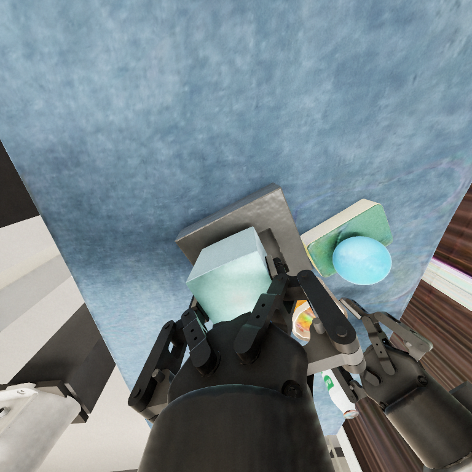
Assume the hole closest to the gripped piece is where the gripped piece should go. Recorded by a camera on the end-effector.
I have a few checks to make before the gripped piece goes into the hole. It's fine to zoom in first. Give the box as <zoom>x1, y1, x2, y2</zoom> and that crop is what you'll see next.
<zoom>150, 140, 360, 350</zoom>
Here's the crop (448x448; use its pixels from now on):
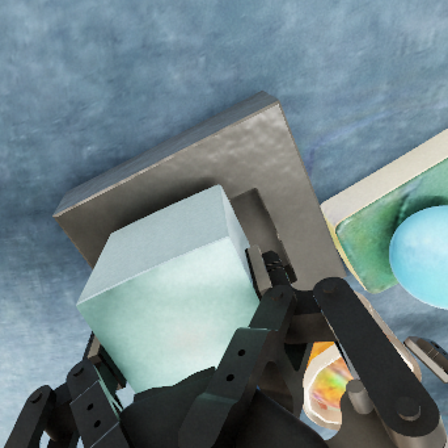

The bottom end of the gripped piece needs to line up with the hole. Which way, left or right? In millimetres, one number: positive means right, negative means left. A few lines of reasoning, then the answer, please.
Leading end at (190, 257), hole at (224, 261)
Gap along the axis ≈ 12.8 mm
Pushed straight in, it lands at (189, 246)
Its miss has a component of 31.9 px left
Scale that way ≈ 1.56 px/mm
Offset = 31.9 / 1.56 = 20.4 mm
So: 20.4

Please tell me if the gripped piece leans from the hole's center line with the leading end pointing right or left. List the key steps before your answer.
Leading end at (190, 257)
50 mm back along its center line: (189, 310)
If it were straight, that would be at (198, 314)
The difference has a component of 7.9 px left
At about 2.08 px/mm, that's 7.9 / 2.08 = 3.8 mm
Its back end leans asin(3.8 / 50) = 4° that way, so its leading end points right
So: Right

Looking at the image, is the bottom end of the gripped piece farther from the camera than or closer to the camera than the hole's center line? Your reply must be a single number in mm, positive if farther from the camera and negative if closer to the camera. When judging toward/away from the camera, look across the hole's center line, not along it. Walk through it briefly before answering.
Leading end at (190, 257), hole at (224, 261)
Gap along the axis ≈ 12.8 mm
Pushed straight in, it lands at (189, 246)
Its miss has a component of 21.4 px closer to the camera
Scale that way ≈ 1.33 px/mm
Offset = 21.4 / 1.33 = 16.1 mm
So: -16.1

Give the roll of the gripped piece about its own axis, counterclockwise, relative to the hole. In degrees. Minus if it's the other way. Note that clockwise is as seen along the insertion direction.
-1

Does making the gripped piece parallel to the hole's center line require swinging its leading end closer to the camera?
Yes

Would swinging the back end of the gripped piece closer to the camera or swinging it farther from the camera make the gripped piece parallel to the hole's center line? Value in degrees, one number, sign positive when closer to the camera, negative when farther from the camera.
-4

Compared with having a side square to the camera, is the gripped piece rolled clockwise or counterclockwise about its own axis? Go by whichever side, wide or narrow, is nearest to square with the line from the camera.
Counterclockwise
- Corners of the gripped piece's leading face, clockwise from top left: (109, 232), (219, 182), (268, 282), (165, 322)
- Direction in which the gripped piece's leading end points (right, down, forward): [0.03, -0.37, 0.93]
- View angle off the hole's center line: 34°
